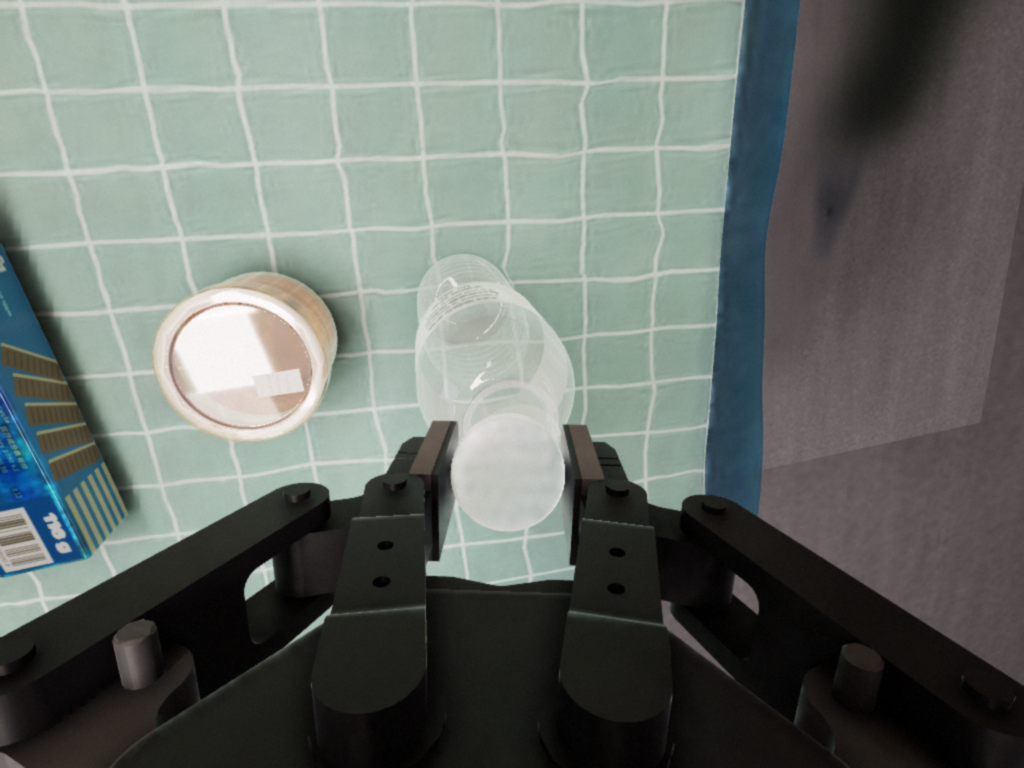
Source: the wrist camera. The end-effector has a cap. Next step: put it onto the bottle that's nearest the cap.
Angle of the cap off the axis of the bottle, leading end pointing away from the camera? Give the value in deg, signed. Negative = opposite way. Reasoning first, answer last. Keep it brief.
If it were straight, the cap would be seen about 30° from end-on
It's seen about 10° from end-on
Its back end leans 30 - 10 = 20° towards the camera, so its leading end points away from the camera
So: 20
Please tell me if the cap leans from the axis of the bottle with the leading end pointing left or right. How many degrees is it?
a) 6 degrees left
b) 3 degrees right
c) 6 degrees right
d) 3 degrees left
b
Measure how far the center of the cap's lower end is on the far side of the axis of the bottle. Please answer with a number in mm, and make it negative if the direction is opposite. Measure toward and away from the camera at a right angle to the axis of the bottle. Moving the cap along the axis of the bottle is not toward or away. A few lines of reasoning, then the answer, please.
Leading end at (508, 466), bottle at (518, 445)
Gap along the axis ≈ 8.0 mm
Pushed straight on, it lands at (504, 453)
Its miss has a component of 2.8 px away from the camera
Scale that way ≈ 3.0 px/mm
Offset = 2.8 / 3.0 = 0.9 mm
So: 0.9
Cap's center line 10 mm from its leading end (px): (507, 472)
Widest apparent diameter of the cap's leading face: 108 px
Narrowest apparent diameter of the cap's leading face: 107 px
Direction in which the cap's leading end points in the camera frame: [0.00, -0.03, 1.00]
